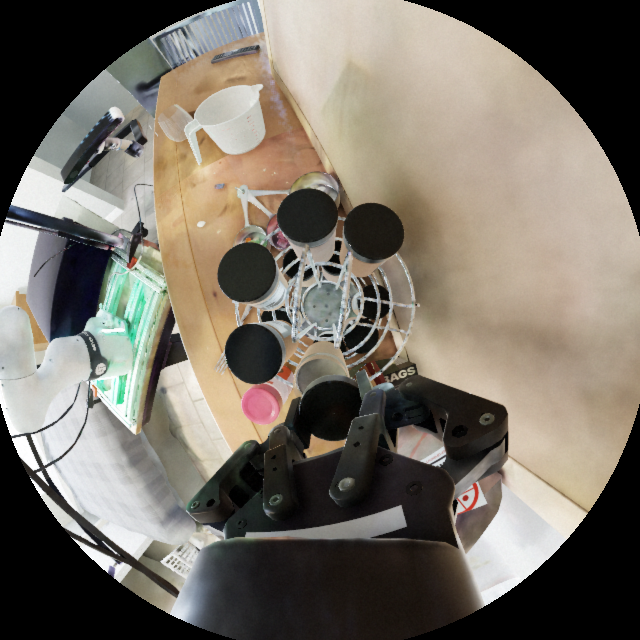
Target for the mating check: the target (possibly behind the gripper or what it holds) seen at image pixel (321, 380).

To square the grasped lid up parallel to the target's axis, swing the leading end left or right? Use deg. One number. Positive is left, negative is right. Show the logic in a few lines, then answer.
Leading end at (334, 405)
10 mm back along its center line: (334, 411)
If it were straight, that would be at (334, 411)
The difference has a component of 0.3 px left
At about 1.57 px/mm, that's 0.3 / 1.57 = 0.2 mm
Its rear end leans asin(0.2 / 10) = 1° that way, so its leading end points right
Final answer: +1
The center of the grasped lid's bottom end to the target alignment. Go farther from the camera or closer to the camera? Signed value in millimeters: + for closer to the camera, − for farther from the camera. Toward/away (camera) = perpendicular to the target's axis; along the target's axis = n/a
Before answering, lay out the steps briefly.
Leading end at (334, 405), target at (321, 380)
Gap along the axis ≈ 22.4 mm
Pushed straight on, it lands at (333, 393)
Its miss has a component of 12.7 px farther from the camera
Scale that way ≈ 1.22 px/mm
Offset = 12.7 / 1.22 = 10.4 mm
Final answer: +10.4
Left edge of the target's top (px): (297, 379)
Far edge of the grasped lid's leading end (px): (332, 432)
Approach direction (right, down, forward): [0.04, -0.04, 1.00]
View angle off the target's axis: 17°
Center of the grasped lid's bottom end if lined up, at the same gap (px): (320, 390)
